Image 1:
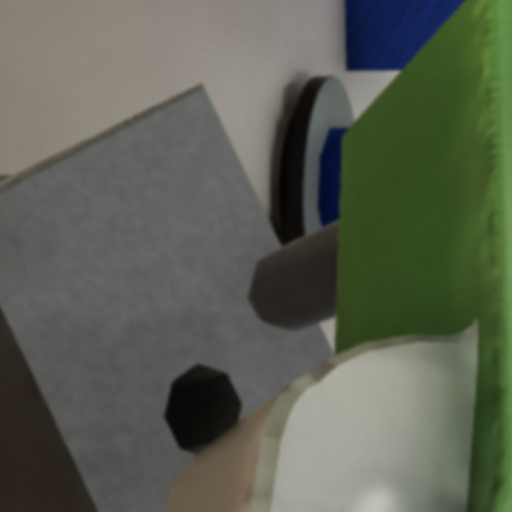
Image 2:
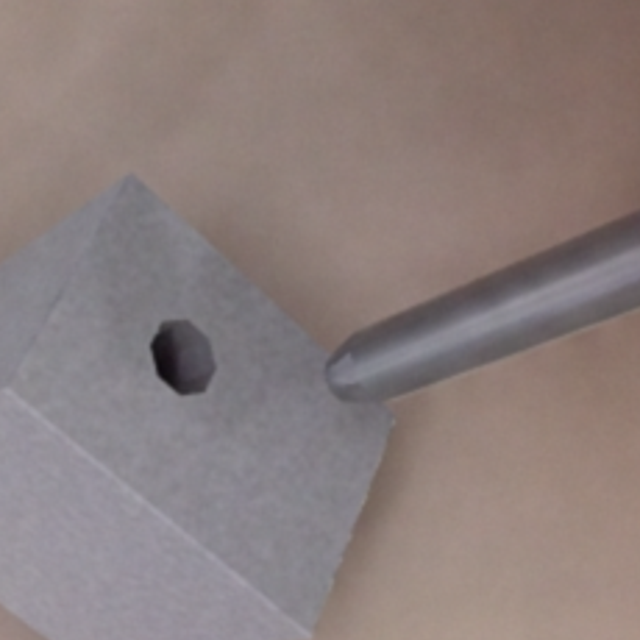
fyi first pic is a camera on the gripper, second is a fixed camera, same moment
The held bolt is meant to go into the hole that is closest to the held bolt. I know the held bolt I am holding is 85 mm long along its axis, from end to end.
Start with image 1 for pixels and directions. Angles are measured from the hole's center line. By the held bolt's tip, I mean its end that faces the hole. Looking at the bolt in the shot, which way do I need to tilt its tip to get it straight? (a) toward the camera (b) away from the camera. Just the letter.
a
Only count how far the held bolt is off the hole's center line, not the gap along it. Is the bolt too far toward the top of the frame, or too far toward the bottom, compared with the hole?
Too far toward the top
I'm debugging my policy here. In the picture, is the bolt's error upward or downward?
Upward
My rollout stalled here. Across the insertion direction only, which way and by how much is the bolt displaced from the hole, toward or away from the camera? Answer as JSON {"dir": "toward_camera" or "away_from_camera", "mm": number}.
{"dir": "toward_camera", "mm": 0.7}
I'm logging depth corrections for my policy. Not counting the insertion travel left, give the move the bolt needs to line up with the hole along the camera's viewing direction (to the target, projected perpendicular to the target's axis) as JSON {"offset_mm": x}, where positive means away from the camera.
{"offset_mm": 0.7}
